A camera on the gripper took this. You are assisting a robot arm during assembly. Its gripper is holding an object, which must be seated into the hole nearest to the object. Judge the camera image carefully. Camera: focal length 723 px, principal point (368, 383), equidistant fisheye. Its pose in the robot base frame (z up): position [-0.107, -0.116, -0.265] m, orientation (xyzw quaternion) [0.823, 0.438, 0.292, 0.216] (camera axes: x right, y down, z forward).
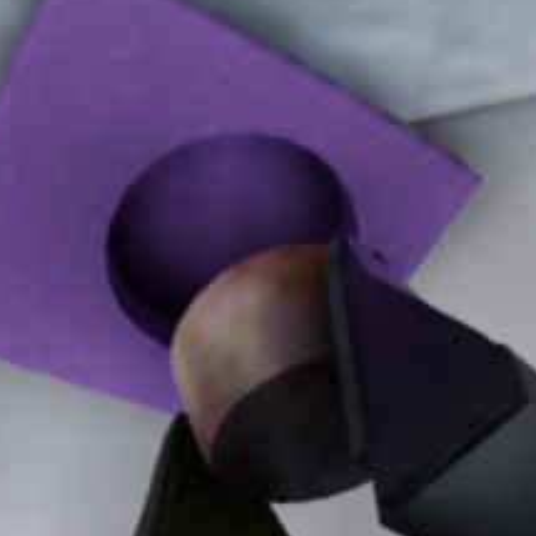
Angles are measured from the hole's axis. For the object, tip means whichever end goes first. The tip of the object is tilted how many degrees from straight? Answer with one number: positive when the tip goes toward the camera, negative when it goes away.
+10°
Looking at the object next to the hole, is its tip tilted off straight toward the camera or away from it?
Its tip is tilted off toward the camera.
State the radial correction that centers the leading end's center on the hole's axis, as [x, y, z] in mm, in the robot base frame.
[-20.5, 0.1, 0.0]
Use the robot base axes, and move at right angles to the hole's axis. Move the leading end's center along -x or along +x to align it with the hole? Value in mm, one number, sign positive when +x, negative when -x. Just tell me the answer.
-20.5
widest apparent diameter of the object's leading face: 234 px
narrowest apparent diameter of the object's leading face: 162 px
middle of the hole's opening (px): (234, 253)
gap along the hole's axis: 9.6 mm
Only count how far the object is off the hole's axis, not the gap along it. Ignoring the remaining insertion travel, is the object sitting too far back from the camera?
Yes.
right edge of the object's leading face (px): (398, 298)
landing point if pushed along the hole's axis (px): (281, 313)
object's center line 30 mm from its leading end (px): (326, 435)
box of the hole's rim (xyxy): [104, 130, 359, 359]
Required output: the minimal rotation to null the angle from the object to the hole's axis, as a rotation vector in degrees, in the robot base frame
[-3, -10, 0]
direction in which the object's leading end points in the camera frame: [-0.32, -0.72, 0.61]
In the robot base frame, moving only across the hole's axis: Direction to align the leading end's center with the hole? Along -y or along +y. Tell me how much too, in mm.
+y, 0.1 mm
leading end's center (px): (289, 335)
